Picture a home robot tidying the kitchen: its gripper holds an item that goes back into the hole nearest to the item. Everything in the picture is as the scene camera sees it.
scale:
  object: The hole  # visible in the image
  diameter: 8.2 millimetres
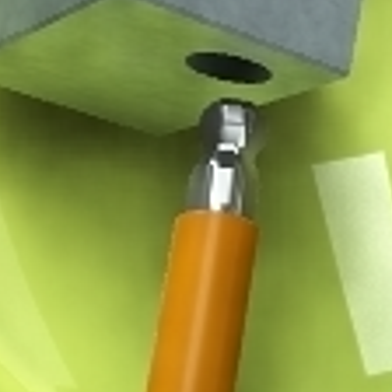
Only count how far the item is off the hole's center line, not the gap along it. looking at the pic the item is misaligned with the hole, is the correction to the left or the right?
to the left

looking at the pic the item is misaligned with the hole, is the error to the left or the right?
to the right

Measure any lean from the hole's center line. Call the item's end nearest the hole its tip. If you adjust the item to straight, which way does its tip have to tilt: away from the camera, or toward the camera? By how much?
Toward the camera, 5 degrees

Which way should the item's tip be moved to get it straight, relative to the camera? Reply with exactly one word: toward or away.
toward

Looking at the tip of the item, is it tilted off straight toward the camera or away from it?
Away
